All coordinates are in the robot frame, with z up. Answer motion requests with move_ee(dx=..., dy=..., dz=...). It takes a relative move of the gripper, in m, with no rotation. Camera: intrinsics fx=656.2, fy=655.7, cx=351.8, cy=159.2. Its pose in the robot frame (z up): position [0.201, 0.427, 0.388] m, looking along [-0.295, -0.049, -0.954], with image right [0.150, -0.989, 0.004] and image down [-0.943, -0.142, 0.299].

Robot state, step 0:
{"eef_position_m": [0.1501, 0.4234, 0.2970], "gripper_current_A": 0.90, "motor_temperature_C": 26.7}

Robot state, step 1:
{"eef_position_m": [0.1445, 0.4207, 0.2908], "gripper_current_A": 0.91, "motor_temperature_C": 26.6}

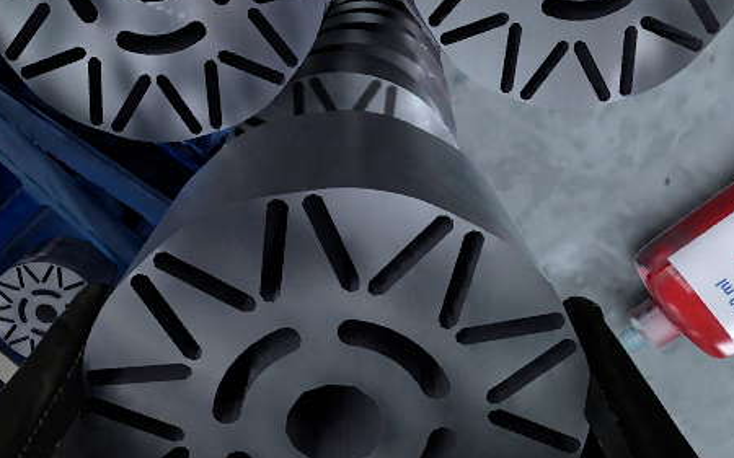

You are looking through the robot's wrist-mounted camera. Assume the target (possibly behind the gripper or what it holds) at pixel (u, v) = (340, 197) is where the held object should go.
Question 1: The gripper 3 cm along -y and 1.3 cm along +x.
move_ee(dx=0.0130, dy=-0.0300, dz=0.0000)
